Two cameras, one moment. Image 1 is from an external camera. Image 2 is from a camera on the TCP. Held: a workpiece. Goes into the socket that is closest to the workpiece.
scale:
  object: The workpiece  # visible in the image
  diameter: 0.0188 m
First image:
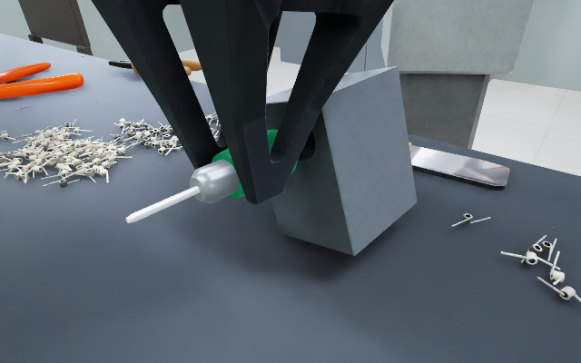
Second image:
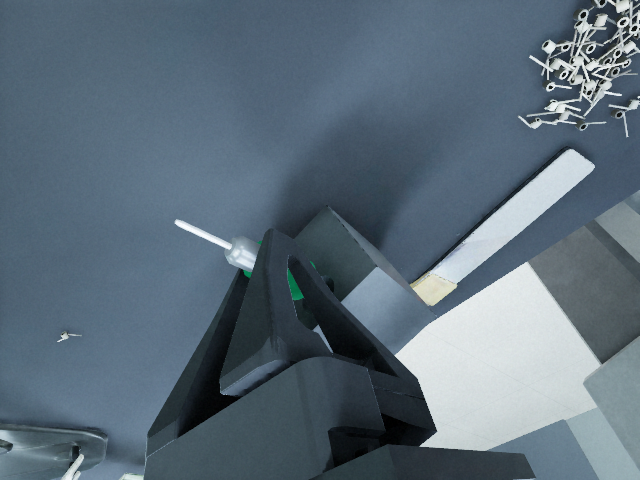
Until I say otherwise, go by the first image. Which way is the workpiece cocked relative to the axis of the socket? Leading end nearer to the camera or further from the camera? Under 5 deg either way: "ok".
further

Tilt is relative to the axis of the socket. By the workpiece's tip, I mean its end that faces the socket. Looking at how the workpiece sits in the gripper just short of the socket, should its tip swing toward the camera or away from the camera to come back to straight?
Its tip should swing 7° toward the camera.

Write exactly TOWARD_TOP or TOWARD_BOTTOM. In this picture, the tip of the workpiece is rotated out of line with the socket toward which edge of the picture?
TOWARD_BOTTOM

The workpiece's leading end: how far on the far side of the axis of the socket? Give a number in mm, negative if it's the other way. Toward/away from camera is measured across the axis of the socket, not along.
1.3

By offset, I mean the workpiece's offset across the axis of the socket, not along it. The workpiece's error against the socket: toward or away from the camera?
Away

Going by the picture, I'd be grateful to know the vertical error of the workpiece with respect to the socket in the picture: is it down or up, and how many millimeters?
Down, 2.3 mm

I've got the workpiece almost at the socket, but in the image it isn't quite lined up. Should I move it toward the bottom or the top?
top
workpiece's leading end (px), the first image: (280, 152)
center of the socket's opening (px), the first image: (296, 138)
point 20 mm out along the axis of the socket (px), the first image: (258, 156)
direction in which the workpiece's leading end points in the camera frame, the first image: [0.64, -0.35, 0.68]
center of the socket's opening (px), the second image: (317, 294)
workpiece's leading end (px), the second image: (303, 281)
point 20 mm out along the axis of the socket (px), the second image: (287, 274)
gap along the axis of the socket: 9.4 mm
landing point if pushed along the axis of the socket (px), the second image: (317, 290)
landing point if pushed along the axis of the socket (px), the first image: (297, 144)

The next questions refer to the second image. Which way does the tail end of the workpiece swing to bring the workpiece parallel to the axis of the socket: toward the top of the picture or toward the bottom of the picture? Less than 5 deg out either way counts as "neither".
up
